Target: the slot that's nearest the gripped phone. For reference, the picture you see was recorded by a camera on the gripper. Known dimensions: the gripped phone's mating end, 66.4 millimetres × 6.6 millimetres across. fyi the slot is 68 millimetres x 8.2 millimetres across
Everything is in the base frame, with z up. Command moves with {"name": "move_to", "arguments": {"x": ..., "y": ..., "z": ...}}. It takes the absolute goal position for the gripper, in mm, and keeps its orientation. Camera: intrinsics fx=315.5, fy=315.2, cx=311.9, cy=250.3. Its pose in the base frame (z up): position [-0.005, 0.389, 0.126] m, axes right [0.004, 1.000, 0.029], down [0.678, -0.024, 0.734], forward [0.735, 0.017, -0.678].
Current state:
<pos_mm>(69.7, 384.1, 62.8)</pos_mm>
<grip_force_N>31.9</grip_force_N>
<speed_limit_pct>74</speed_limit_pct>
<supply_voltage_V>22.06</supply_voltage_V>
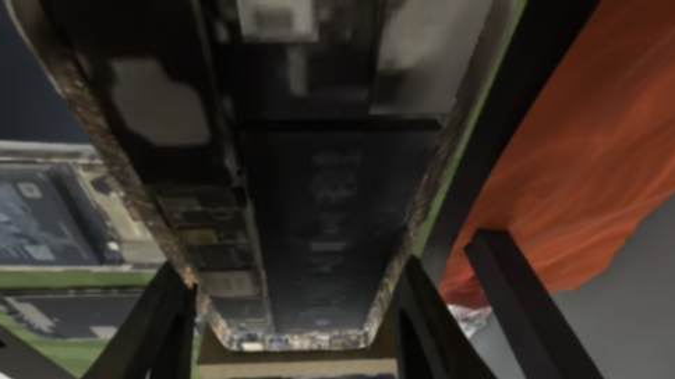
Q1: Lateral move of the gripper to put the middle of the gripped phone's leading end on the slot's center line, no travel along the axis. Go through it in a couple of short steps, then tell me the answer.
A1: Now at (69.7, 384.1, 62.8)
Move by (0.0, -0.1, -1.6)
x: 69.7 + 0.0 = 69.7
y: 384.1 - 0.1 = 384.0
z: 62.8 - 1.6 = 61.2
Final answer: {"name": "move_to", "arguments": {"x": 69.7, "y": 384.0, "z": 61.2}}

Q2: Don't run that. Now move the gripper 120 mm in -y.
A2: {"name": "move_to", "arguments": {"x": 69.7, "y": 264.1, "z": 62.8}}
